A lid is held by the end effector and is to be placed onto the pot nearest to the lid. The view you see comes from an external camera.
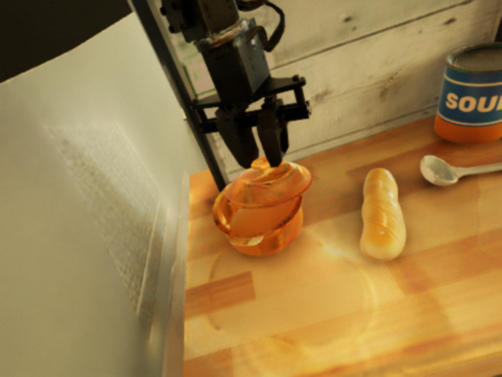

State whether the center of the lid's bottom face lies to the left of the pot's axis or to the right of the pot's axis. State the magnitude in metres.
right, 0.0156 m
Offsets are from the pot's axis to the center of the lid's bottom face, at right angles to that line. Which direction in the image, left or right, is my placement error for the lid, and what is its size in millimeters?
Right, 15.6 mm
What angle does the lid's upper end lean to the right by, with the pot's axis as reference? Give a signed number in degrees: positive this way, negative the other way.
3
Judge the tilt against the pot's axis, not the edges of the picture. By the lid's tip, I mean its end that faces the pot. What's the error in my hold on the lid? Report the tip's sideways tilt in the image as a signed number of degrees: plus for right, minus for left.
-3°
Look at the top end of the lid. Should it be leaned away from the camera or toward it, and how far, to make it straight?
Toward the camera, 14 degrees
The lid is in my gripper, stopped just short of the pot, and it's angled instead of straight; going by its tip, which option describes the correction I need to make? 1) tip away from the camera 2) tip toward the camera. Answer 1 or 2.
1
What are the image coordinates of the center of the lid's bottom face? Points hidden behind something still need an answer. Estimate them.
[268, 184]
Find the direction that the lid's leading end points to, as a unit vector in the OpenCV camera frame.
[0.26, 0.86, 0.44]
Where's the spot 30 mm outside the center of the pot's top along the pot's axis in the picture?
[247, 177]
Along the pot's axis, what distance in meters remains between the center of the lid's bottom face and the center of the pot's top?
0.0134 m
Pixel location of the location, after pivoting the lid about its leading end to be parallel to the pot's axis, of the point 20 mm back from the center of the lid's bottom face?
[263, 168]
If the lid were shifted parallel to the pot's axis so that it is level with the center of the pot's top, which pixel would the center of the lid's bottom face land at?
[271, 194]
